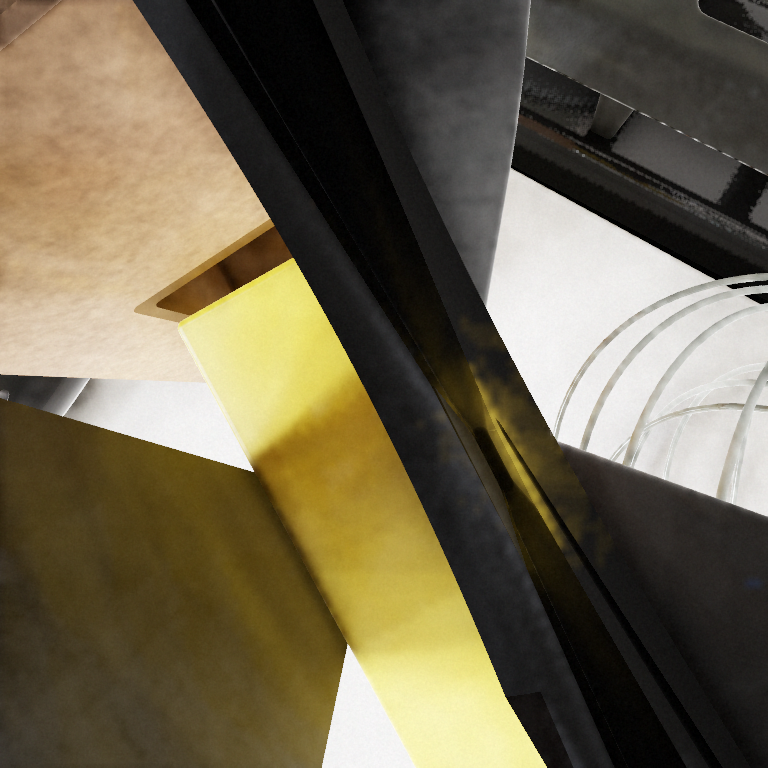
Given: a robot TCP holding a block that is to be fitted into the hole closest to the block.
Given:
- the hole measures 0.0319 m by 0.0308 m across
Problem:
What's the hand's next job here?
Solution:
Swing the block's tail end 11° closer to the camera, pivoting on its leading end. Move the block 4.5 mm farther from the camera. Then push it straight in.

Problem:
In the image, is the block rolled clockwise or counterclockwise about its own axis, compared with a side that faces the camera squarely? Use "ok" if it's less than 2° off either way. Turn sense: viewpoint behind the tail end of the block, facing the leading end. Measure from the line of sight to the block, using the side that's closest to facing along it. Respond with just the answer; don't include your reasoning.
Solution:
Counterclockwise

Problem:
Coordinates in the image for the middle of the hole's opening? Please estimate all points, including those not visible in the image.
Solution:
(289, 272)

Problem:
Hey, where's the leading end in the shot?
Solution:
(290, 280)

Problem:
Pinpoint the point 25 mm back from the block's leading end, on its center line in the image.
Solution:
(363, 422)

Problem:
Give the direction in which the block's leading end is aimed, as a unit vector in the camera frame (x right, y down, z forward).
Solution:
[-0.45, -0.89, -0.08]

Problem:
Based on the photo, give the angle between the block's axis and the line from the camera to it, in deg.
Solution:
80

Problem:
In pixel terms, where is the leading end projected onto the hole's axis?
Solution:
(297, 288)

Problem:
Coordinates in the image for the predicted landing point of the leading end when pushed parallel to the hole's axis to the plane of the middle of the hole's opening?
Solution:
(281, 263)
